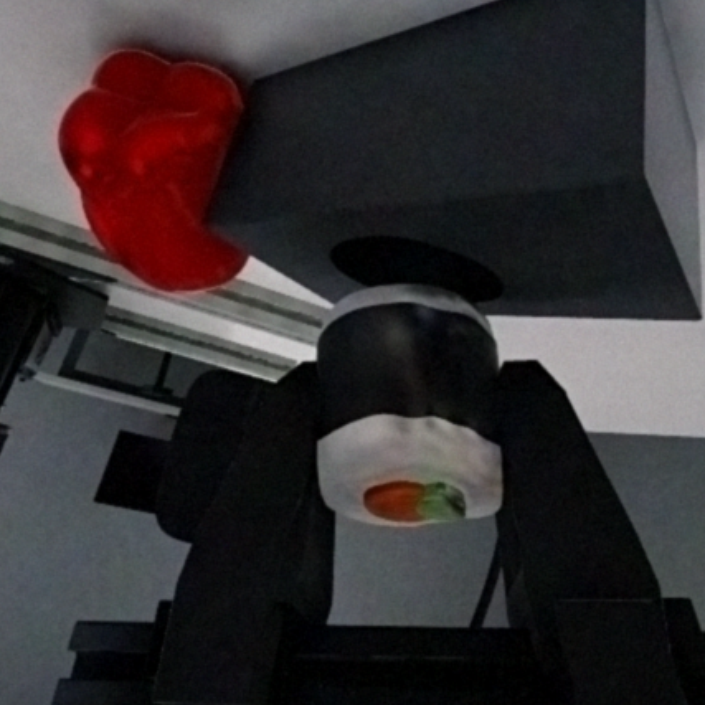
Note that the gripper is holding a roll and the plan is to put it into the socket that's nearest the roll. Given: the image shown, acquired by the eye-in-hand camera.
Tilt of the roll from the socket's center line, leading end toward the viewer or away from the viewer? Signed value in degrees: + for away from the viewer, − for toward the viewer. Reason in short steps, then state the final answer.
If it were straight, the roll would be seen about 76° from end-on
It's seen about 57° from end-on
Its rear end leans 76 - 57 = 19° toward the viewer, so its leading end points away from the viewer
Answer: 19

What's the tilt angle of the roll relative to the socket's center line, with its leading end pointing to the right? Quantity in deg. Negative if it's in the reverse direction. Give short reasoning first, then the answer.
Leading end at [405, 328]
30 mm back along its center line: [412, 478]
If it were straight, that would be at [376, 484]
The difference has a component of 32.9 px to the right
At about 5.7 px/mm, that's 32.9 / 5.7 = 5.8 mm
Its rear end leans asin(5.8 / 30) = 11° that way, so its leading end points to the left
Answer: -11

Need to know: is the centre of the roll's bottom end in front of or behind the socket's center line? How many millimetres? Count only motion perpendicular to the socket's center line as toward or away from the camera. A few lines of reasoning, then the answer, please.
Leading end at [405, 328], socket at [416, 274]
Gap along the axis ≈ 12.3 mm
Pushed straight in, it lands at [416, 273]
Its miss has a component of 0.8 px toward the viewer
Scale that way ≈ 1.57 px/mm
Offset = 0.8 / 1.57 = 0.5 mm
Answer: in front, 0.5 mm
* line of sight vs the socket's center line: 70 deg
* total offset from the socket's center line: 0.5 mm
